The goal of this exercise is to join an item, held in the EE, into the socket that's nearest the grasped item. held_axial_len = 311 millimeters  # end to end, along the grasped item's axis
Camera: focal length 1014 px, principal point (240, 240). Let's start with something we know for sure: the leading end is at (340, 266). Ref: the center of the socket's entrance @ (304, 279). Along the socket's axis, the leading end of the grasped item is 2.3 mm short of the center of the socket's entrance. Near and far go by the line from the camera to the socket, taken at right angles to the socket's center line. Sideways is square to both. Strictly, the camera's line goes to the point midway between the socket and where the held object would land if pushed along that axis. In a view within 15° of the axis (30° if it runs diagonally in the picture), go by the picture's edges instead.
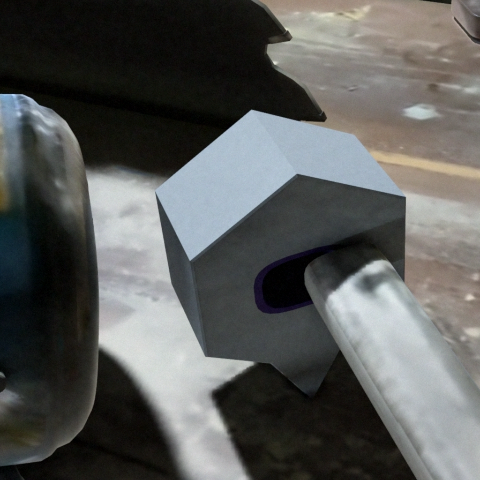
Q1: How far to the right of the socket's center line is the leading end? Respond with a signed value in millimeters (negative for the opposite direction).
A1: 11.7

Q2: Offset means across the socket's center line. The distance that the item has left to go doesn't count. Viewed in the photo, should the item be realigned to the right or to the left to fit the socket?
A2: Left

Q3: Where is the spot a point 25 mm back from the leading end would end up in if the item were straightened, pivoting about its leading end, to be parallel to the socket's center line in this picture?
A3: (374, 316)

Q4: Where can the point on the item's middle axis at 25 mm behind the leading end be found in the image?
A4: (375, 319)

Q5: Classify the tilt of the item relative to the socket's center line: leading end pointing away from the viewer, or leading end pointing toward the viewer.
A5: Toward

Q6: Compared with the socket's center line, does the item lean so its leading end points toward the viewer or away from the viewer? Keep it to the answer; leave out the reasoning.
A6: Toward

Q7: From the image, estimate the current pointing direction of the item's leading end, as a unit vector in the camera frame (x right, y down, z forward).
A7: [-0.35, -0.62, 0.70]

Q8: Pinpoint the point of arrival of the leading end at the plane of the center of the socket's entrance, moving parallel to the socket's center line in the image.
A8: (337, 261)
